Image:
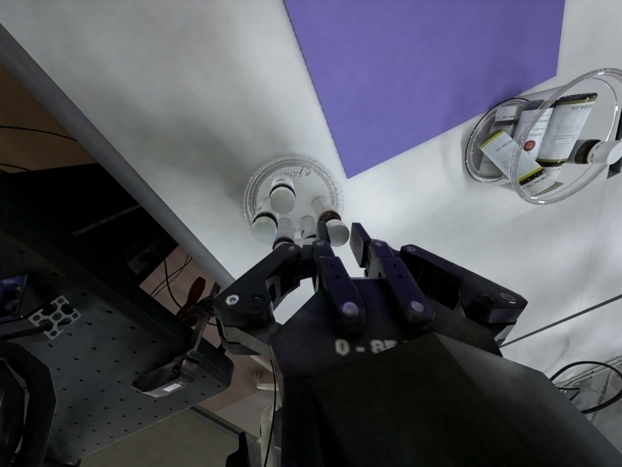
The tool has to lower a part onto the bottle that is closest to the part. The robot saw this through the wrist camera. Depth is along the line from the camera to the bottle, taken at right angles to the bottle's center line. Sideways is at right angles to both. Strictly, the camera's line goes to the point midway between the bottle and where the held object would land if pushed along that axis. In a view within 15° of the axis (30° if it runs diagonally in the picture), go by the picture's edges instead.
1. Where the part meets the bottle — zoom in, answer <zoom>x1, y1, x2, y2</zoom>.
<zoom>280, 180, 380, 280</zoom>
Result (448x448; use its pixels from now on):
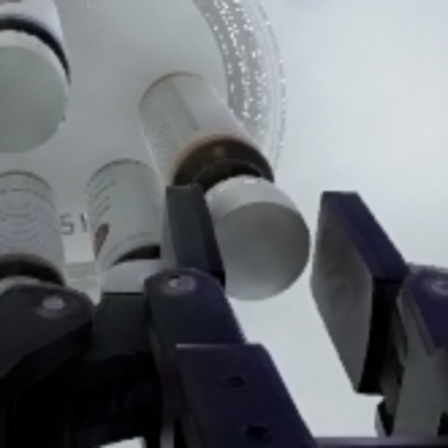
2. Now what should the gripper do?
Move the part 2 mm away from the camera. Then slide it straight on.
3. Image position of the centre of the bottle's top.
[232, 207]
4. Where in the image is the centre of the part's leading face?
[241, 223]
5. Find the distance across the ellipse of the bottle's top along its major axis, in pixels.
86 px
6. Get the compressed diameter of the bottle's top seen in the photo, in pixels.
75 px
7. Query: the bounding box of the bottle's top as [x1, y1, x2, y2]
[191, 168, 273, 245]
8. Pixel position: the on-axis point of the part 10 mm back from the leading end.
[252, 245]
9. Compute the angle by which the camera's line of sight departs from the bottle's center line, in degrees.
27°
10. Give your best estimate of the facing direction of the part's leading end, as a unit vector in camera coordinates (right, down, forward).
[-0.12, -0.43, 0.90]
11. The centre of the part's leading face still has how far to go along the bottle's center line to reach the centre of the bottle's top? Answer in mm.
12 mm
